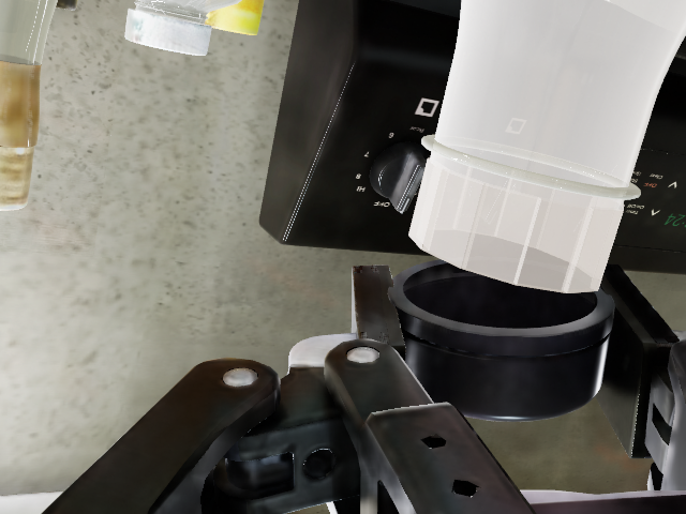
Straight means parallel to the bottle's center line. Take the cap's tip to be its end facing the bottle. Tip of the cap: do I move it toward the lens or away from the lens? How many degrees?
Away from the lens, 6°

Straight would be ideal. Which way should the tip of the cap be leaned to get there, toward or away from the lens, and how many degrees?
Away from the lens, 6°

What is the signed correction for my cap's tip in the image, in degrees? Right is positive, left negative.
11°

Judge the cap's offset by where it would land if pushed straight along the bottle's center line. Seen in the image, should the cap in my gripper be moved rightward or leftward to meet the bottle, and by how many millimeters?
Leftward, 1 mm

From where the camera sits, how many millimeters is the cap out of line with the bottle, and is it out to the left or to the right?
1 mm, to the right

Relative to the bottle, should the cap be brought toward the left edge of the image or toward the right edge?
It should be brought toward the left edge.
